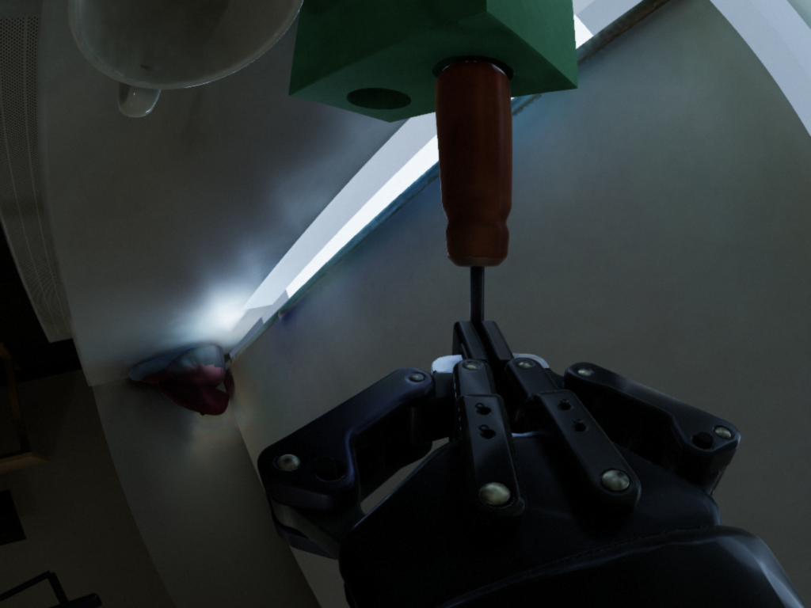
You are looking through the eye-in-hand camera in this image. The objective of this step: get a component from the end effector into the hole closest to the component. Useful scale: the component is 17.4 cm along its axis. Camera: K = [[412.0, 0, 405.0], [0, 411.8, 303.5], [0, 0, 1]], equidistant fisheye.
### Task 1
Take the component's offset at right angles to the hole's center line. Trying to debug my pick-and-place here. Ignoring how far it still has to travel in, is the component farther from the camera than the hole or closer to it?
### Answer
Closer
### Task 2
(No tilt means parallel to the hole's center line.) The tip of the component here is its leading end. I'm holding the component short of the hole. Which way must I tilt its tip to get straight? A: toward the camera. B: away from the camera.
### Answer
A
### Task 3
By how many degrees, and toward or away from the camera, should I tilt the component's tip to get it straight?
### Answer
5 degrees, toward the camera.
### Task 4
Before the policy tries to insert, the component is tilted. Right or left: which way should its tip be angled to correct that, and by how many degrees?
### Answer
Right, 4 degrees
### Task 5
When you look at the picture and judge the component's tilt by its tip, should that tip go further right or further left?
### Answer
The tip should go further right.
